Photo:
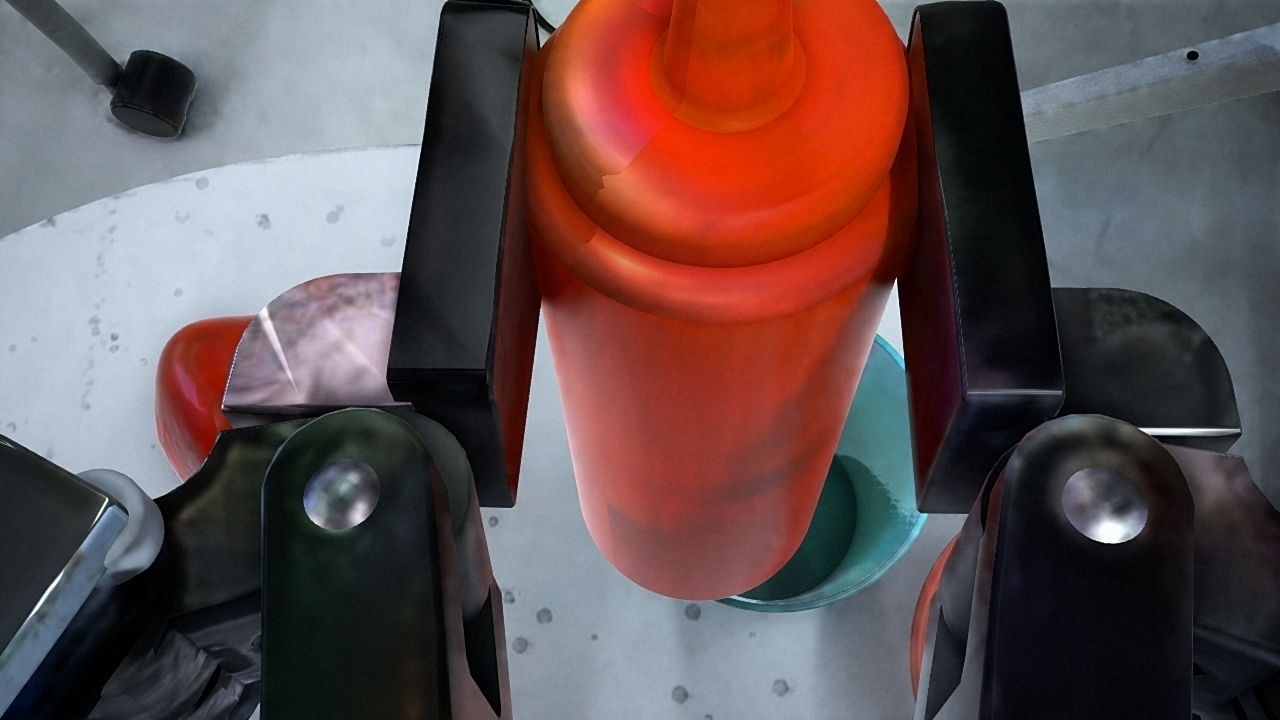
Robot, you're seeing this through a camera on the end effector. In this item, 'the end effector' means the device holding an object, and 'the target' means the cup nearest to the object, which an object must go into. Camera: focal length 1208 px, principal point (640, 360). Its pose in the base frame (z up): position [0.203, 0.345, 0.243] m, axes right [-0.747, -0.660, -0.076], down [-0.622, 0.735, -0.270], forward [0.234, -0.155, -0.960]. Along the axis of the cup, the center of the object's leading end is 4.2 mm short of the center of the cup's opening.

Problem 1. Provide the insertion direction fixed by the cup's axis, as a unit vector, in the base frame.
[0.00, 0.00, -1.00]

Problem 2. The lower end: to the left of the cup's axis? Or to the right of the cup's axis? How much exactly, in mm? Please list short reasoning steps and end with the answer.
Lower end at (697, 484), cup at (773, 449)
Gap along the axis ≈ 4.2 mm
Pushed straight in, it lands at (697, 489)
Its miss has a component of 76.7 px left
Scale that way ≈ 6.78 px/mm
Offset = 76.7 / 6.78 = 11.3 mm
Final answer: Left, 11.3 mm

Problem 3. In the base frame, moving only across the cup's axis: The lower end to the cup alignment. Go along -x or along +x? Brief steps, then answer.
Move right ≈ 11.3 mm, along [-0.75, -0.66, 0.00]
Move toward the bottom of the picture ≈ -5.8 mm, along [-0.66, 0.75, 0.00]
x: 11.3 × -0.75 + -5.8 × -0.66 = -4.6 mm
Final answer: -x

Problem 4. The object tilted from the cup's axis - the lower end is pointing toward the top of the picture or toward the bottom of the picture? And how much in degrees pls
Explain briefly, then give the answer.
Lower end at (697, 484)
50 mm back along its center line: (717, 355)
If it were straight, that would be at (682, 403)
The difference has a component of 48.3 px toward the top of the picture
At about 9.19 px/mm, that's 48.3 / 9.19 = 5.3 mm
Its rear end leans asin(5.3 / 50) = 6° that way, so its lower end points toward the bottom of the picture
Final answer: Down, 6°

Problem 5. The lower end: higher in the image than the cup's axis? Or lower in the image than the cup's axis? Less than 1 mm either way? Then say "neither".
Lower

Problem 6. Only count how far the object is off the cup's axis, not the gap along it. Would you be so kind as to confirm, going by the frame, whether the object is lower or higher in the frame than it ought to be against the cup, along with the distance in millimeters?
Lower, 5.8 mm

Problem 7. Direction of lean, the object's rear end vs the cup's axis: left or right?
Right

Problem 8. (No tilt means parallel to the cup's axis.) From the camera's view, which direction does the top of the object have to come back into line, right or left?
Left

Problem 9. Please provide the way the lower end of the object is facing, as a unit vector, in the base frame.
[-0.01, 0.13, -0.99]

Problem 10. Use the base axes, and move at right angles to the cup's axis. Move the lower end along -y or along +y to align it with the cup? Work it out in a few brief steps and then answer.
Move right ≈ 11.3 mm, along [-0.75, -0.66, 0.00]
Move toward the bottom of the picture ≈ -5.8 mm, along [-0.66, 0.75, 0.00]
y: 11.3 × -0.66 + -5.8 × 0.75 = -11.8 mm
Final answer: -y

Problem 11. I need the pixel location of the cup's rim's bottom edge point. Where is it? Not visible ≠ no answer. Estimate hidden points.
(778, 609)

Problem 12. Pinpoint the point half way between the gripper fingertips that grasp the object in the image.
(721, 54)

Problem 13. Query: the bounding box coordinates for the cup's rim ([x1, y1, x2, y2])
[618, 305, 932, 604]

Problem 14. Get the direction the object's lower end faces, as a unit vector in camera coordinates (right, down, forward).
[0.00, 0.37, 0.93]
